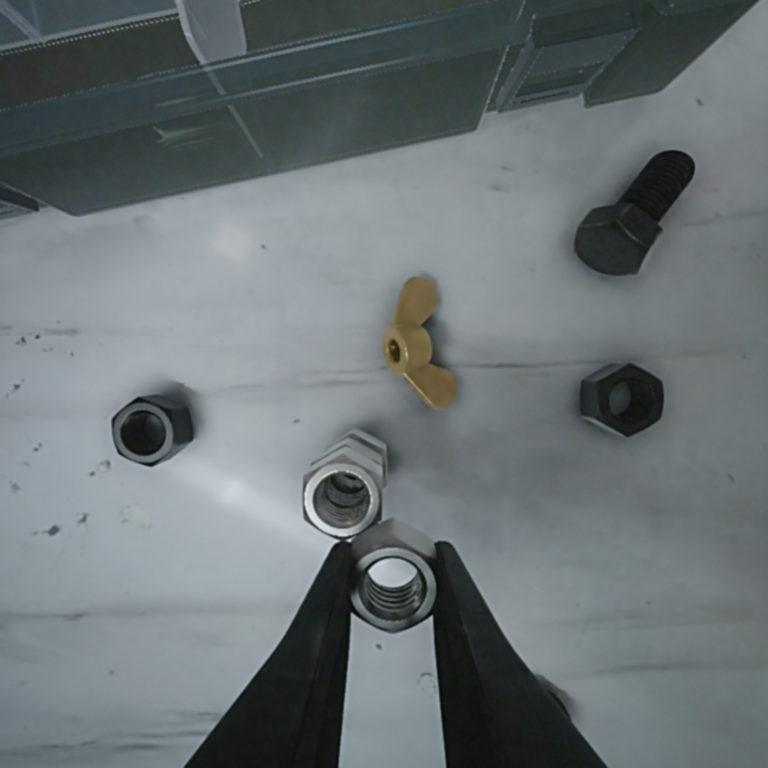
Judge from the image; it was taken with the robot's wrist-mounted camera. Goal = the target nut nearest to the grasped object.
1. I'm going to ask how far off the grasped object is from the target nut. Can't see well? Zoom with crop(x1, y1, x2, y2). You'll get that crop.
crop(220, 410, 530, 720)
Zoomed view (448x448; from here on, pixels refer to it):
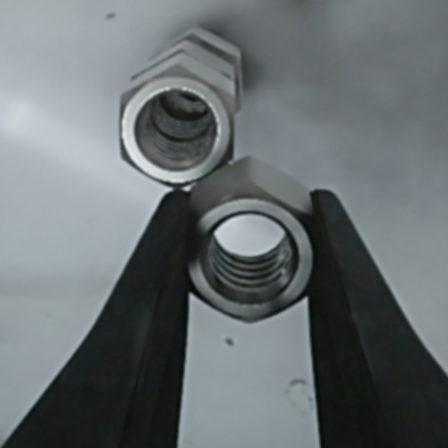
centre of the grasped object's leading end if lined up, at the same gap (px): [172, 138]
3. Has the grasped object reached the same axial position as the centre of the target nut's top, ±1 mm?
no
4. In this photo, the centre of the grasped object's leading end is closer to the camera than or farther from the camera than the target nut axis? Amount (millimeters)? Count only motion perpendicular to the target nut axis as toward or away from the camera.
farther, 13.3 mm
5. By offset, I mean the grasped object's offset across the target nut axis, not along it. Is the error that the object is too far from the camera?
Yes
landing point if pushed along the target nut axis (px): [249, 205]
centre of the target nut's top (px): [175, 130]
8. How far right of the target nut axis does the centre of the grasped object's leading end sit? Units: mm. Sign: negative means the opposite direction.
+17.2
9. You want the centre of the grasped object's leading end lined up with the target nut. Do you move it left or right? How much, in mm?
left, 17.2 mm
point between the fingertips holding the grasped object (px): [249, 221]
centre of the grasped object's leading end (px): [249, 217]
